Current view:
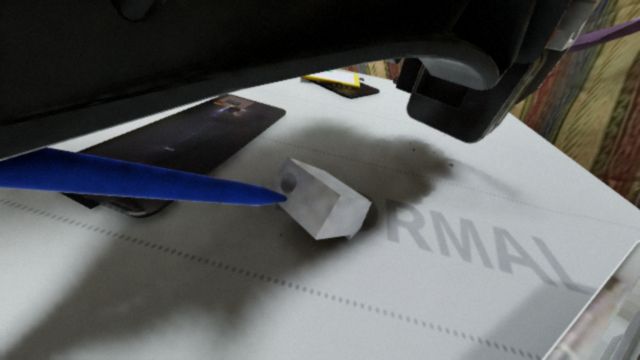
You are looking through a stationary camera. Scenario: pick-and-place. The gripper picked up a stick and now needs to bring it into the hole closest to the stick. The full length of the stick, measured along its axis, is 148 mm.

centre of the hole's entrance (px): (288, 182)
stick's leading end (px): (286, 199)
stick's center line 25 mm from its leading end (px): (222, 190)
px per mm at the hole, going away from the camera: 1.9
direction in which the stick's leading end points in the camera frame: [0.53, 0.16, 0.84]
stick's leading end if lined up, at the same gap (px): (279, 180)
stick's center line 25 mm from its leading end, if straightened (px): (221, 190)
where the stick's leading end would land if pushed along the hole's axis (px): (295, 200)
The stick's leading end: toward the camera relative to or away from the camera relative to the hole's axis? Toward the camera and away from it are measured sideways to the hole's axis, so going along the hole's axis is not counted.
toward
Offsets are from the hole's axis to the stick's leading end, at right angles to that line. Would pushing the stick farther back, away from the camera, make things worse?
No
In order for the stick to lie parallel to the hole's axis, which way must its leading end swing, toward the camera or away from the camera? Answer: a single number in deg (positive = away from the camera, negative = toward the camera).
0
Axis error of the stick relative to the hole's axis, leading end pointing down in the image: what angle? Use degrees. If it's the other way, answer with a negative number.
0
